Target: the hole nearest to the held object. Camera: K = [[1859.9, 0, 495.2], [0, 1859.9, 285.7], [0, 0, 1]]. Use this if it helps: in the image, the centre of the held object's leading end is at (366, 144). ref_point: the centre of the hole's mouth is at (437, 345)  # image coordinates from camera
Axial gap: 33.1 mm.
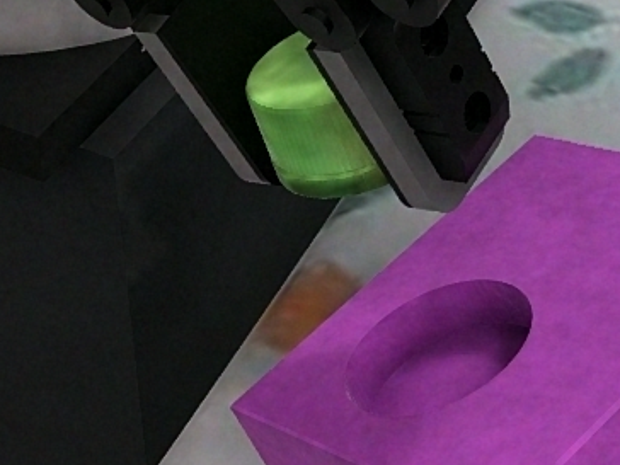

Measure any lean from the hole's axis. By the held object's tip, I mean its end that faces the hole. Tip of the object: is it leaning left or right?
Left.
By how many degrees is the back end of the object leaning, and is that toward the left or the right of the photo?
5°, toward the right.
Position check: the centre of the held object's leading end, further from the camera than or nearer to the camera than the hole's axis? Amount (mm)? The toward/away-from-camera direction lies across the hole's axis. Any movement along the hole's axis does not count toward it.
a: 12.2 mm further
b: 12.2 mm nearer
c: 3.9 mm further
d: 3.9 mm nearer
a
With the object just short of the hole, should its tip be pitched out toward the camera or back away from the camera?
Out toward the camera
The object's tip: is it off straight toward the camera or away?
Away, by 2°.
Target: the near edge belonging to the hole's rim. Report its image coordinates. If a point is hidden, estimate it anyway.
(463, 397)
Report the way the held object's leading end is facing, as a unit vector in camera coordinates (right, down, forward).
[0.28, 0.78, 0.56]
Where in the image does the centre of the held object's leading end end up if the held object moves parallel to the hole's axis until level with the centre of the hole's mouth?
(445, 298)
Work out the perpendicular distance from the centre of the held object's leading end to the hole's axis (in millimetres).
13.1 mm
